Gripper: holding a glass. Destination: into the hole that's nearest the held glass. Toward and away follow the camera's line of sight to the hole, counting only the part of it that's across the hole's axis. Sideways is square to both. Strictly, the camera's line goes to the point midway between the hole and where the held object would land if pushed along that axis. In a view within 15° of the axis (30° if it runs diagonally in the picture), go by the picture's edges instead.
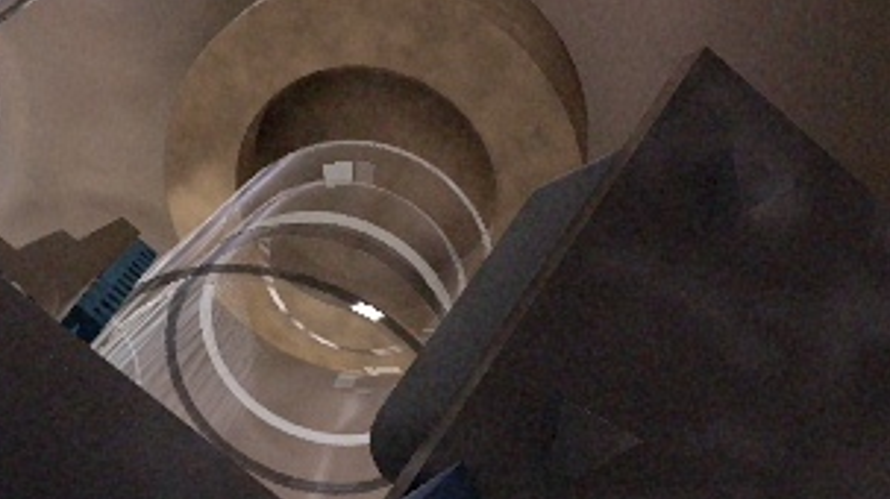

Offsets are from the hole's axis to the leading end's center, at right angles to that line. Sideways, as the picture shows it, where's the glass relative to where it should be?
Too far right
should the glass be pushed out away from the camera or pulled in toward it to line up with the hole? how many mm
pulled in toward the camera, 2.5 mm
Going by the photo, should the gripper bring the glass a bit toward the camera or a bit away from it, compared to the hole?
A bit toward the camera, 2.5 mm.
